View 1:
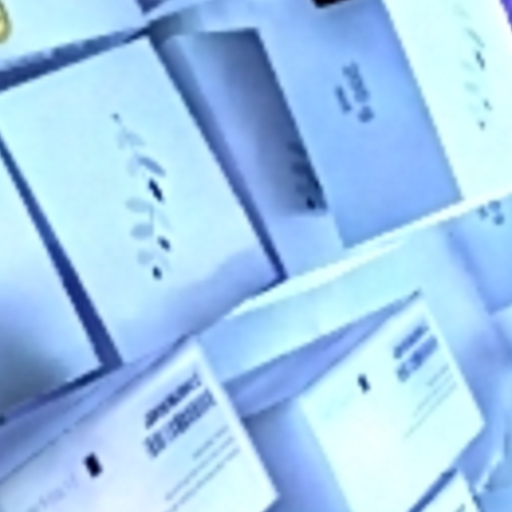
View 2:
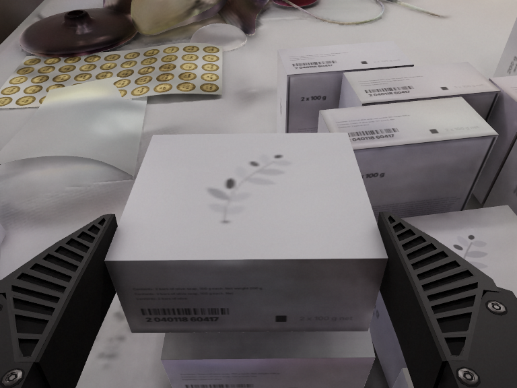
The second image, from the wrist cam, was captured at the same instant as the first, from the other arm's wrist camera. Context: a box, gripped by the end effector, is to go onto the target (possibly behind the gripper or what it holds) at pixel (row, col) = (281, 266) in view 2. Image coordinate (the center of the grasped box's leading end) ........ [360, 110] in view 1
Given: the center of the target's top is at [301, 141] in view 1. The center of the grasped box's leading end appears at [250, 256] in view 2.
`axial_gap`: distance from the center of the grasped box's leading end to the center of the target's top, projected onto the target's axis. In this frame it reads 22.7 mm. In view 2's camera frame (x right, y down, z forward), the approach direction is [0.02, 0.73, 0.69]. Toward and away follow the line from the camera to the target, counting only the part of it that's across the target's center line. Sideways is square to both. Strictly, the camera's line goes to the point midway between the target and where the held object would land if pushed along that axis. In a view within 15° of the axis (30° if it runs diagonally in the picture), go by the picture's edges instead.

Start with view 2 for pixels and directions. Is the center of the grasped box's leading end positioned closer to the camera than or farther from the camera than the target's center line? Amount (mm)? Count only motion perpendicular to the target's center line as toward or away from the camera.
Closer, 0.2 mm

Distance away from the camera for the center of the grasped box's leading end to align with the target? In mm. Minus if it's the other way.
+0.2

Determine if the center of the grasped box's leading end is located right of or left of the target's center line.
Left

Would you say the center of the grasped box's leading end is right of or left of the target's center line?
Left

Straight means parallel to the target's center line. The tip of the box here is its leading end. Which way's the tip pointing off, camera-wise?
Toward the camera.

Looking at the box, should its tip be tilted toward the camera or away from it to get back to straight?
away

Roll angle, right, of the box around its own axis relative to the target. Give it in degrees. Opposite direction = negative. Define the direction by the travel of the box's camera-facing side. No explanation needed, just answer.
0
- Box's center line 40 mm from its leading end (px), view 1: [455, 65]
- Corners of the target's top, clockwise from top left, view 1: [173, 33], [309, 22], [411, 239], [289, 281]
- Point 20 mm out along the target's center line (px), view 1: [345, 116]
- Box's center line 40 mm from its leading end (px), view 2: [248, 196]
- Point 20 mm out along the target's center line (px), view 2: [265, 258]
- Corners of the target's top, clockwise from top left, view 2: [183, 223], [347, 221], [376, 358], [159, 360]
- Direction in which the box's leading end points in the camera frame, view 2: [0.01, 0.77, 0.63]
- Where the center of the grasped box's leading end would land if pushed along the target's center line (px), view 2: [252, 281]
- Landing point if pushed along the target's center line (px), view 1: [310, 138]
